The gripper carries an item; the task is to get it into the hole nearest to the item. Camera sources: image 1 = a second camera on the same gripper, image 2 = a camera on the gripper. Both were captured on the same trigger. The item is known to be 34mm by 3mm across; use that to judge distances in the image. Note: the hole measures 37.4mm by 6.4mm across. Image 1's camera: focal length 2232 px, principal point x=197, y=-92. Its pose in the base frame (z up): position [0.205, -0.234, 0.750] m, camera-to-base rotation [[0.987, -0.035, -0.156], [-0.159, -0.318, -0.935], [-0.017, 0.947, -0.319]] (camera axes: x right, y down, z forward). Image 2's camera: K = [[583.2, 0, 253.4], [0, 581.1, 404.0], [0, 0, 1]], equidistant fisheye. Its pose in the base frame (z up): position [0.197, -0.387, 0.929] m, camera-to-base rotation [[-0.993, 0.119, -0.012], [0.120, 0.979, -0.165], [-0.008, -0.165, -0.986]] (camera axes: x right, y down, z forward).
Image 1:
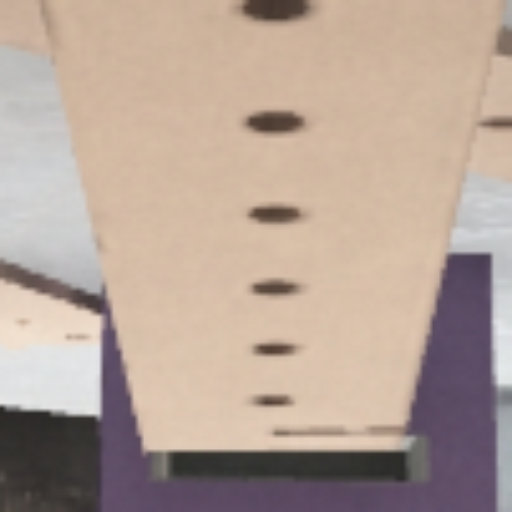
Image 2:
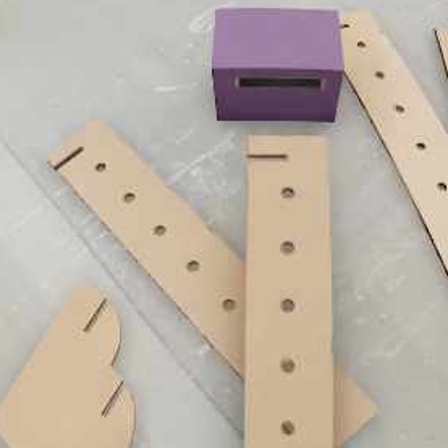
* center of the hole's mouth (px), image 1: x=289, y=457
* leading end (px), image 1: x=272, y=439
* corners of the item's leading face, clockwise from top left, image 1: x=144, y=429, x=400, y=426, x=401, y=449, x=144, y=451
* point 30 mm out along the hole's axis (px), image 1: x=290, y=437
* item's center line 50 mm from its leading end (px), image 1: x=272, y=339
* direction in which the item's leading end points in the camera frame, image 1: [0.03, 0.44, 0.90]
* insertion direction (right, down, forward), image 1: [0.03, 0.32, 0.95]
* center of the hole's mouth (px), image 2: x=280, y=82
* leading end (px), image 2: x=287, y=137
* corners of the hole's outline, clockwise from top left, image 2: x=238, y=78, x=322, y=79, x=320, y=88, x=238, y=87
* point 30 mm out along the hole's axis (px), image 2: x=281, y=133
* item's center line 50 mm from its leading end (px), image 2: x=288, y=245
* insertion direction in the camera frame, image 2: [0.01, -0.99, 0.17]
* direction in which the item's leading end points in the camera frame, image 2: [0.01, -1.00, 0.04]
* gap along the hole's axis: 32.3 mm
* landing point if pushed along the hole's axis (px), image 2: x=285, y=82
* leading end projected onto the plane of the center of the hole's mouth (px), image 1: x=272, y=460
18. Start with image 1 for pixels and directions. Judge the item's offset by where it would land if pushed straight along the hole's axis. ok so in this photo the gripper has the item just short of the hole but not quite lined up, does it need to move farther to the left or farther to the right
farther to the right
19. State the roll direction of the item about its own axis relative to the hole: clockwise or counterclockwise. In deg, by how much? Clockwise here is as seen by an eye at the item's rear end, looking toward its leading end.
counterclockwise, 1°
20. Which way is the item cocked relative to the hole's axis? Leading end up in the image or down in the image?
down
